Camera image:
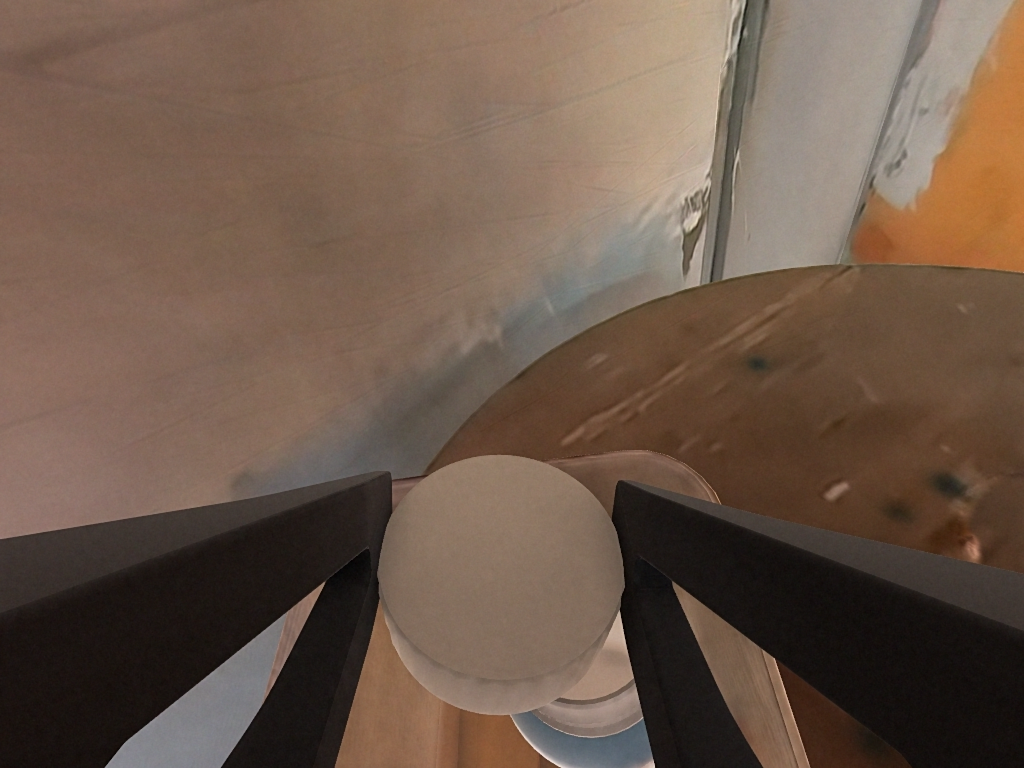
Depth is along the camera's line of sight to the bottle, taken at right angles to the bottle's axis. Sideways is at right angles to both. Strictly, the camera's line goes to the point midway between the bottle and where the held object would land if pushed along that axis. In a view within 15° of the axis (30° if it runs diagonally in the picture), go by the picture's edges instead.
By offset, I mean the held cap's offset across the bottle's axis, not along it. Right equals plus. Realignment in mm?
11.4 mm
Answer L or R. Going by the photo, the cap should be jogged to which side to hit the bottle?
R
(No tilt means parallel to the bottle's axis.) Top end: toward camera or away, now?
away
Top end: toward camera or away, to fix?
toward
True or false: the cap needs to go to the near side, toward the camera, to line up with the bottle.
True
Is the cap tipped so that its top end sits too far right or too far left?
right
